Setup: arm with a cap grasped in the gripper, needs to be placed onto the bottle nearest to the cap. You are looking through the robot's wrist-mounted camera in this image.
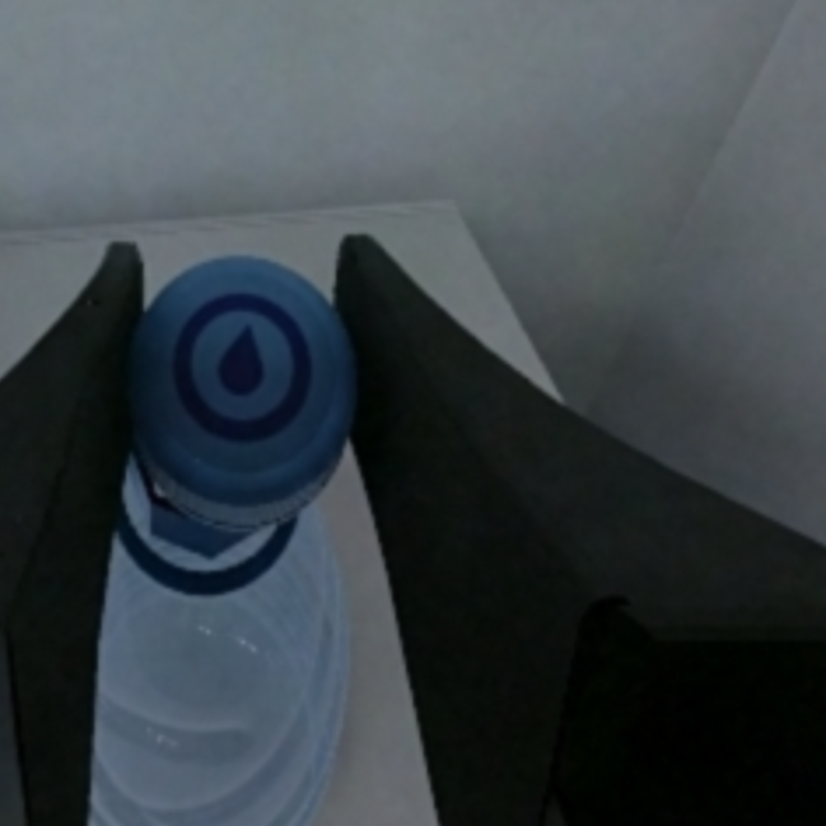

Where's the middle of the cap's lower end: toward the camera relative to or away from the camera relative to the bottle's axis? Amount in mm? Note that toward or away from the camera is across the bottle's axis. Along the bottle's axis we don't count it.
toward, 2.9 mm
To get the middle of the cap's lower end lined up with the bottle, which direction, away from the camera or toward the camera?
away
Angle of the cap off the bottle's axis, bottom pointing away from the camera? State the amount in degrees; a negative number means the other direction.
13.4
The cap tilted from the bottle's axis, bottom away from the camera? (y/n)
yes
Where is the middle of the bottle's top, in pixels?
(206, 434)
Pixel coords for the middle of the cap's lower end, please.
(239, 396)
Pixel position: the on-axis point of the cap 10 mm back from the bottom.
(241, 371)
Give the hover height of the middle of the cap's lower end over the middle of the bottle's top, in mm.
16.2 mm
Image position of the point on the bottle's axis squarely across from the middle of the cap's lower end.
(208, 374)
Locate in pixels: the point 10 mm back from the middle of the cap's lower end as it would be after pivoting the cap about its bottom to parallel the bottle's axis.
(242, 353)
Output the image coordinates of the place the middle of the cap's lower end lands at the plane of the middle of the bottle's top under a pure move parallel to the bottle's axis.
(235, 455)
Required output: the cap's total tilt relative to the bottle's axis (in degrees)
13.4 degrees
